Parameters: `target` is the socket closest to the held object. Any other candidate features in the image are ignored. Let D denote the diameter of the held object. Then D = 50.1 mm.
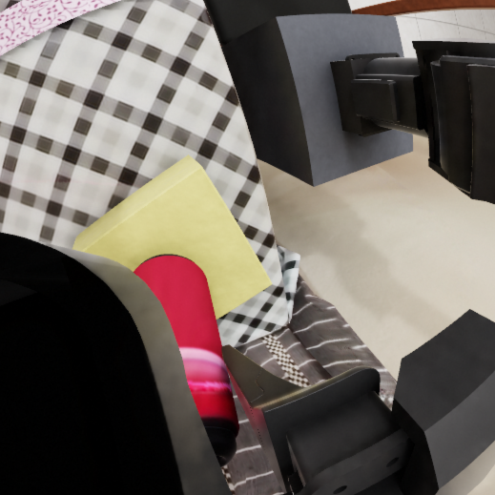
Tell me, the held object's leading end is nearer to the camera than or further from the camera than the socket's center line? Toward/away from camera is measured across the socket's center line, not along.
Nearer
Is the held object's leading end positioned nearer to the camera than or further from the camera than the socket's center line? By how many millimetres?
8.0 mm nearer
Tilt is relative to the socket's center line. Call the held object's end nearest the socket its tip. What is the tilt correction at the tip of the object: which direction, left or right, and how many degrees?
Left, 3°
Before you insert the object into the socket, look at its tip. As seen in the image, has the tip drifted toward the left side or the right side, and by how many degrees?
The right side, 3 degrees
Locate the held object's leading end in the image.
x=166, y=283
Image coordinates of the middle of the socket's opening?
x=167, y=287
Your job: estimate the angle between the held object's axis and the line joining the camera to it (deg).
36
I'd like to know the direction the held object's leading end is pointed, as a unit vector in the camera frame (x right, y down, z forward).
[-0.12, -0.47, 0.87]
